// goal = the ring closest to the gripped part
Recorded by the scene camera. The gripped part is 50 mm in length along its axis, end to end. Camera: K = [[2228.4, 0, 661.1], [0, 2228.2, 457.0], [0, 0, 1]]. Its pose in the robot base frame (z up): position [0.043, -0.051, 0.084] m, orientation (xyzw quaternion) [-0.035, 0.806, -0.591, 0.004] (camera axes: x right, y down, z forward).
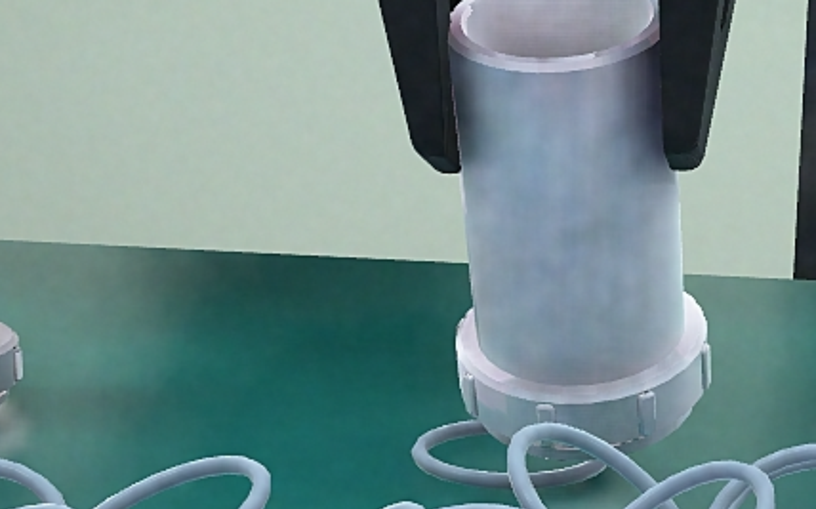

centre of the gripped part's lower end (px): [586, 400]
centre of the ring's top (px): [511, 445]
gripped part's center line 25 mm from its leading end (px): [572, 220]
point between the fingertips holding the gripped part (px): [561, 163]
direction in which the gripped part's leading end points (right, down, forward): [0.04, 0.81, 0.59]
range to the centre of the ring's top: 27.2 cm
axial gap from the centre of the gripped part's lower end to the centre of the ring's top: 6 mm
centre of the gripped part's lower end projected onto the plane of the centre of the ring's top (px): [585, 447]
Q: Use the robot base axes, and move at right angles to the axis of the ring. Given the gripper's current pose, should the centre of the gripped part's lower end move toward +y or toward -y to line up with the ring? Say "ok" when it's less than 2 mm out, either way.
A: ok
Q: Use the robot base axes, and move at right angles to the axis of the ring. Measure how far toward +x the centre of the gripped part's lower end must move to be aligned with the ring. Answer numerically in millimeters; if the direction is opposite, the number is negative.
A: 9
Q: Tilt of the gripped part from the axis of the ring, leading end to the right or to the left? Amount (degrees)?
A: 5.1 degrees right
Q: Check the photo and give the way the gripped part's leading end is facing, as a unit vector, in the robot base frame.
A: [-0.06, -0.32, -0.95]
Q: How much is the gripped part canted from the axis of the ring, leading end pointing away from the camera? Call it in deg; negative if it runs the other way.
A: 18.2
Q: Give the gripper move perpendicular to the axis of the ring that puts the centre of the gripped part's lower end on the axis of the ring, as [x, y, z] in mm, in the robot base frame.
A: [8.9, 0.9, 0.0]
